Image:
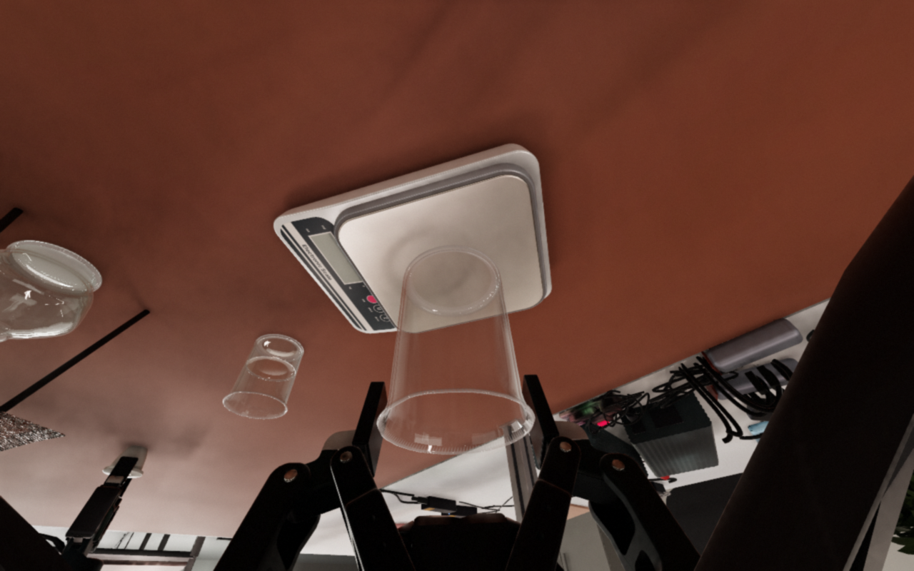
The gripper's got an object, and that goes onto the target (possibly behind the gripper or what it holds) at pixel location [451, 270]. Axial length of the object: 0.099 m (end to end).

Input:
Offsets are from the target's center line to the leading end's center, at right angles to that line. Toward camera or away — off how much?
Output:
16.4 mm toward the camera.
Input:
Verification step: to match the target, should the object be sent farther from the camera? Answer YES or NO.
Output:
YES
